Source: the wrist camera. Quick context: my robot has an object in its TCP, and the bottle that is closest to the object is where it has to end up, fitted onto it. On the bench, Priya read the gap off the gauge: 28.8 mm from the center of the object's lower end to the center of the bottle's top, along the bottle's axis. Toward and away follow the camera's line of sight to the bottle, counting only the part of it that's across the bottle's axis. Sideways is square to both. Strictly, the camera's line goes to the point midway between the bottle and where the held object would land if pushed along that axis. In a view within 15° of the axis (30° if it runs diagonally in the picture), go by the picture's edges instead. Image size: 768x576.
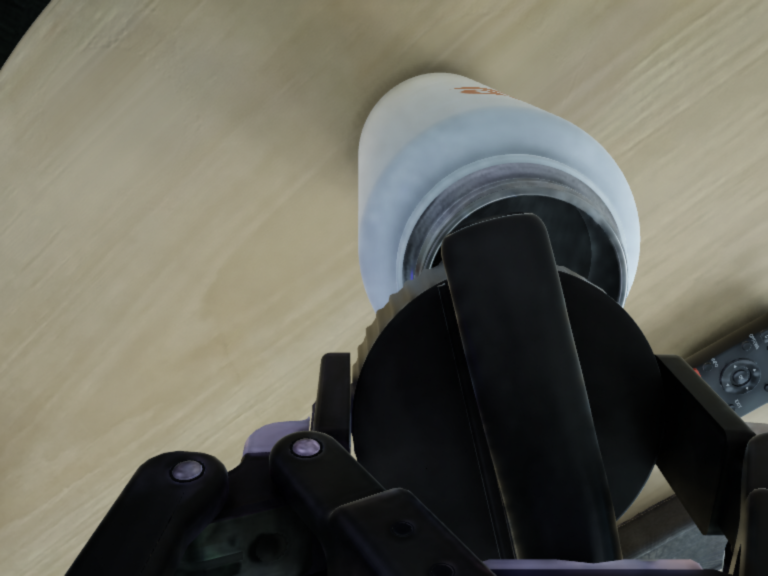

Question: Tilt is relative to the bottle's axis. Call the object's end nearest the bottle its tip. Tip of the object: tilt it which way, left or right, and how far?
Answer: 4° to the right
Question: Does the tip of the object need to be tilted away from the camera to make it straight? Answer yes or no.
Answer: no
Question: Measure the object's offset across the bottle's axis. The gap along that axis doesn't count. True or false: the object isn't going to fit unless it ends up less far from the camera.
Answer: True
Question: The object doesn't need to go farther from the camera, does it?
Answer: No, it doesn't.
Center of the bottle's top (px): [524, 290]
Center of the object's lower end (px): [492, 391]
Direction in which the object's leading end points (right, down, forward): [-0.03, -0.16, 0.99]
